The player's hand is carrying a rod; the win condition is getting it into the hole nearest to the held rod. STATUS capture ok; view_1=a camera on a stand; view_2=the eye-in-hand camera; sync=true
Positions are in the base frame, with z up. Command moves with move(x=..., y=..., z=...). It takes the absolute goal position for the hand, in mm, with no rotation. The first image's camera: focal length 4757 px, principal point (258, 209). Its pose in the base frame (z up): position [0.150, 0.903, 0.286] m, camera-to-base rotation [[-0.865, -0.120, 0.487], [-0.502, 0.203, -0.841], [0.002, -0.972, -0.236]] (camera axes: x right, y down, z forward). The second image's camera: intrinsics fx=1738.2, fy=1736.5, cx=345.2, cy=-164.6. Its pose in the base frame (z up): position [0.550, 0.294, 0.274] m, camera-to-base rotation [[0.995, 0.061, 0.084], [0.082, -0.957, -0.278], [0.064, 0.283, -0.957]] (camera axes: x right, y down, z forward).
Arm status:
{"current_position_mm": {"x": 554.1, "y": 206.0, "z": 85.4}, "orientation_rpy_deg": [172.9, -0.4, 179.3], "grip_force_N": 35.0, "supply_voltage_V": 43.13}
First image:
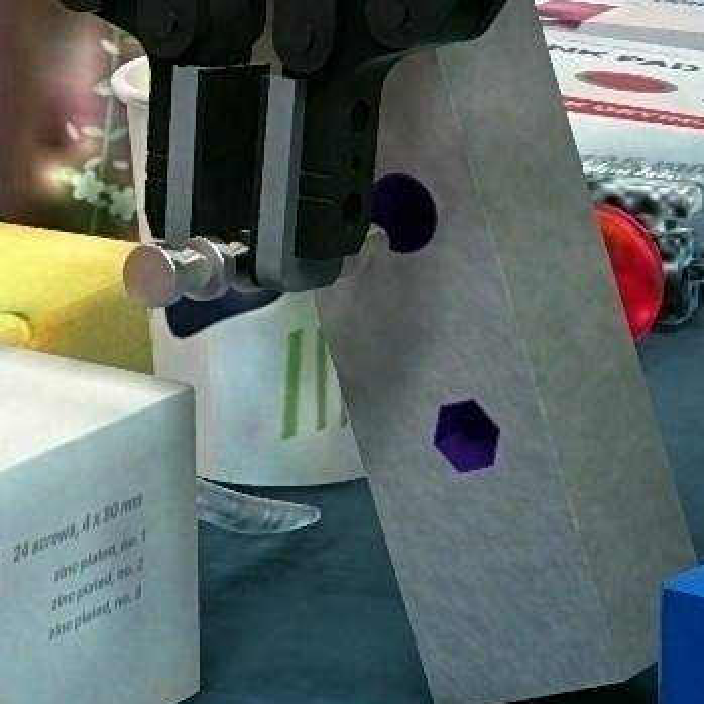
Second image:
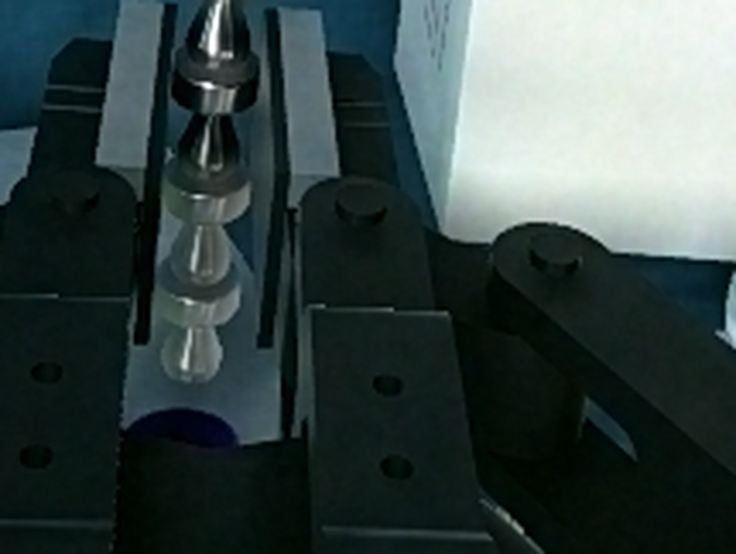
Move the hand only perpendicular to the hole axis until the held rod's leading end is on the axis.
move(x=553.4, y=206.0, z=89.1)
